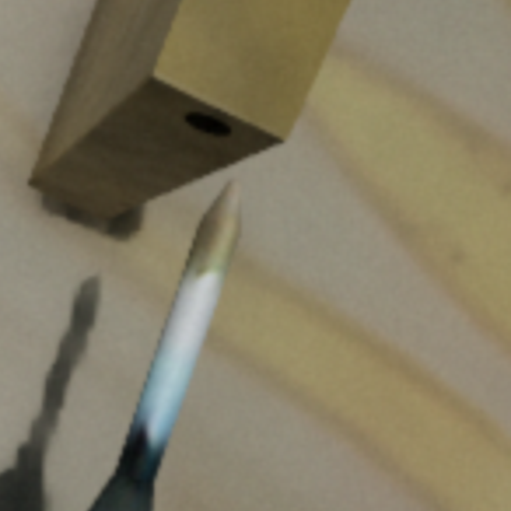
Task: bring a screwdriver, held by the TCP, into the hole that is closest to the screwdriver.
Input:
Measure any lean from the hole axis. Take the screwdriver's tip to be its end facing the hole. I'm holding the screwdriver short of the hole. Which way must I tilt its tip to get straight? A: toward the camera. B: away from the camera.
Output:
A
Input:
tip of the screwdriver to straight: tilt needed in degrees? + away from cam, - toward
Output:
-7.7°
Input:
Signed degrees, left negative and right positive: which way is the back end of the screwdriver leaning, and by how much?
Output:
+6.1°
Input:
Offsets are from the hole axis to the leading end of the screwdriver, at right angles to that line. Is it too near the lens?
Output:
Yes
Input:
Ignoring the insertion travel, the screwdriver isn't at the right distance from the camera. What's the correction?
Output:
Move it farther from the camera.
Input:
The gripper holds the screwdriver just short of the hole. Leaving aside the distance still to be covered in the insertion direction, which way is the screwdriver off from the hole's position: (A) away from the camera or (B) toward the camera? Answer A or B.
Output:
B
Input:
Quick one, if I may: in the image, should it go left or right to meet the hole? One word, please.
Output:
left
